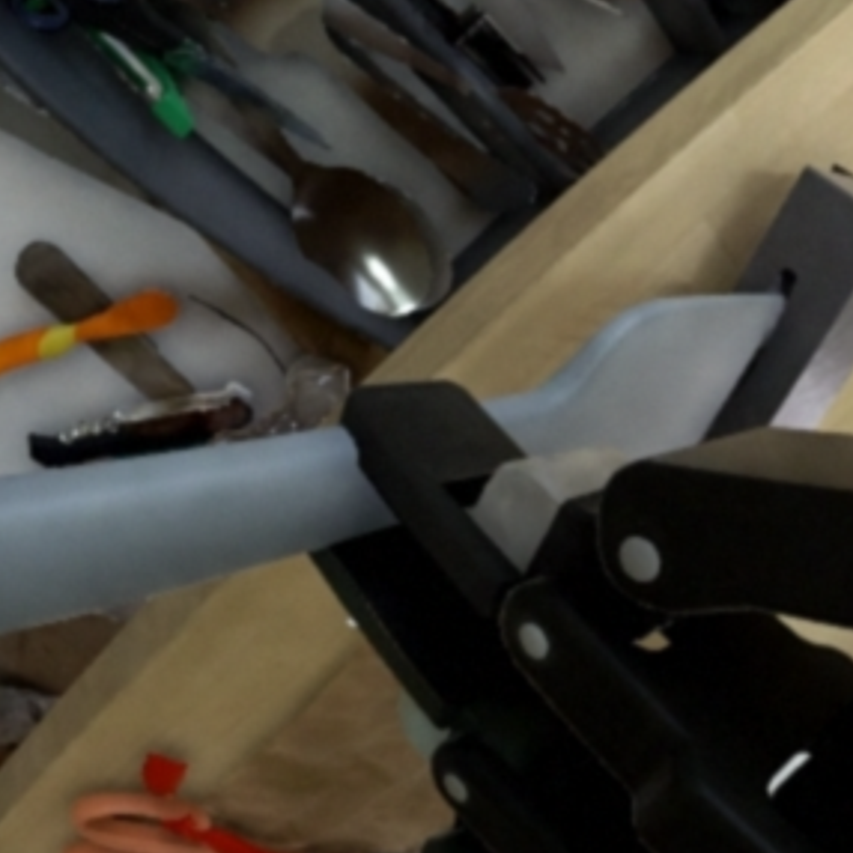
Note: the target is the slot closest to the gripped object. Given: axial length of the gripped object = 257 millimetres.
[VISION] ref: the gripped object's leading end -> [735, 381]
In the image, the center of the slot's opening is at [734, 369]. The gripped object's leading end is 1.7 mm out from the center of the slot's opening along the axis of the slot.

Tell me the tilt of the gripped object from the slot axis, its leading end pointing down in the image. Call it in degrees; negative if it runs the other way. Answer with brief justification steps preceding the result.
Leading end at [735, 381]
50 mm back along its center line: [622, 414]
If it were straight, that would be at [613, 406]
The difference has a component of 9.1 px down in the image
At about 4.86 px/mm, that's 9.1 / 4.86 = 1.9 mm
Its rear end leans asin(1.9 / 50) = 2° that way, so its leading end points up in the image
Answer: -2
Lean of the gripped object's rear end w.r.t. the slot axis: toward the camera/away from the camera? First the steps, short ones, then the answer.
Leading end at [735, 381]
50 mm back along its center line: [622, 414]
If it were straight, that would be at [613, 406]
The difference has a component of 7.3 px toward the camera
At about 3.77 px/mm, that's 7.3 / 3.77 = 1.9 mm
Its rear end leans asin(1.9 / 50) = 2° that way, so its leading end points away from the camera
Answer: toward
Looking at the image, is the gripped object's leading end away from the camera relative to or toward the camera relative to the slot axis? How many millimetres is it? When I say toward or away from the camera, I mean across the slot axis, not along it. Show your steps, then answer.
Leading end at [735, 381], slot at [734, 369]
Gap along the axis ≈ 1.7 mm
Pushed straight in, it lands at [738, 380]
Its miss has a component of 1.9 px toward the camera
Scale that way ≈ 3.34 px/mm
Offset = 1.9 / 3.34 = 0.6 mm
Answer: toward, 0.6 mm
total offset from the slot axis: 3.2 mm
